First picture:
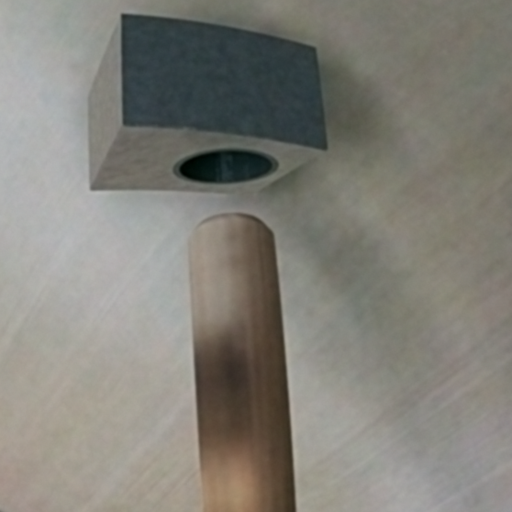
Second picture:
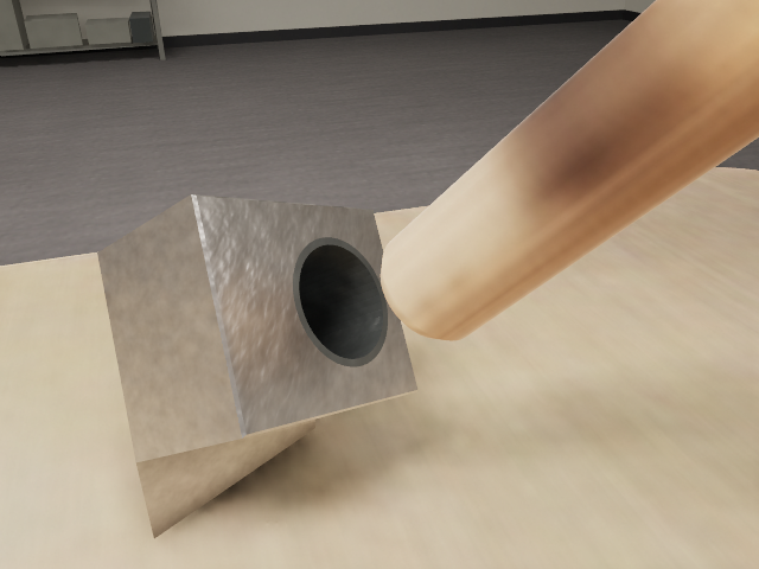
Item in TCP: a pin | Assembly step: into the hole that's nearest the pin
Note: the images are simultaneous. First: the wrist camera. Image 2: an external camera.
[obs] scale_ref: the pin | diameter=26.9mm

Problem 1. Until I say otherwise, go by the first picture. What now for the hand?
Swing the pin's back end 16 deg further from the camera, pivoting on its leading end. Move the pin 5 mm nearer to the camera. Then slide it straight in.
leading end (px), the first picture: (230, 230)
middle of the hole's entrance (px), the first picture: (225, 167)
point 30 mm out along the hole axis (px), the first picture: (231, 254)
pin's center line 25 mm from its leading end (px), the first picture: (235, 299)
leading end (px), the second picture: (419, 295)
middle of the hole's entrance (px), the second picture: (343, 300)
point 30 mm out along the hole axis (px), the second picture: (442, 264)
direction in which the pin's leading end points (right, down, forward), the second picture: [-0.59, 0.51, 0.63]
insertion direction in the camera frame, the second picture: [-0.74, 0.28, 0.61]
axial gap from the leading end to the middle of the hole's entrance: 21 mm
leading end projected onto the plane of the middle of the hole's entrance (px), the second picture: (353, 318)
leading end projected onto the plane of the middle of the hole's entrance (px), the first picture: (226, 173)

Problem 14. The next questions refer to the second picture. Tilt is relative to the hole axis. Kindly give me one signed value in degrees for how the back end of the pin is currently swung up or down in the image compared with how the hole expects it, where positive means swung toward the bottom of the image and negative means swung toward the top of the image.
-15°

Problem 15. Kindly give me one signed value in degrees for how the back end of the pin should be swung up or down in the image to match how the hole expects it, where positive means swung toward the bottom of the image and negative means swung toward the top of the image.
+15°
